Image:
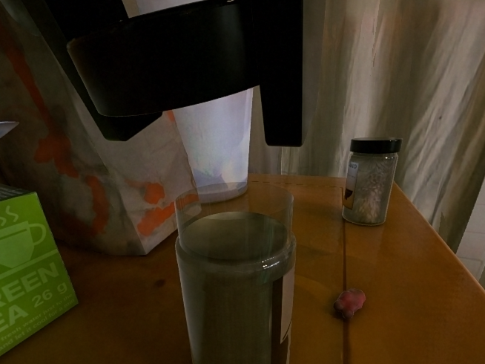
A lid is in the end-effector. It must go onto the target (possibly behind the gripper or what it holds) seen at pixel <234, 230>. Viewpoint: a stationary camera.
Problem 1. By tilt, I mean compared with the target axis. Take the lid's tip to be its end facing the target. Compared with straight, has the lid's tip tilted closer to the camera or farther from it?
Farther from the camera.
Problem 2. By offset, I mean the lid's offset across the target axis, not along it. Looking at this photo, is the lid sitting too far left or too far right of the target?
It's sitting too far left.
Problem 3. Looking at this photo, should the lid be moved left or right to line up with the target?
It should be moved right.
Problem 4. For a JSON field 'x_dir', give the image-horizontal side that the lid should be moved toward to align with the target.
right
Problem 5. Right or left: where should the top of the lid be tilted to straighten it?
right
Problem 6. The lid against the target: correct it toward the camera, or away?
away
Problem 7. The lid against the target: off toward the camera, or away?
toward the camera
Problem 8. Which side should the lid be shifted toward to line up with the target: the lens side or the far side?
the far side
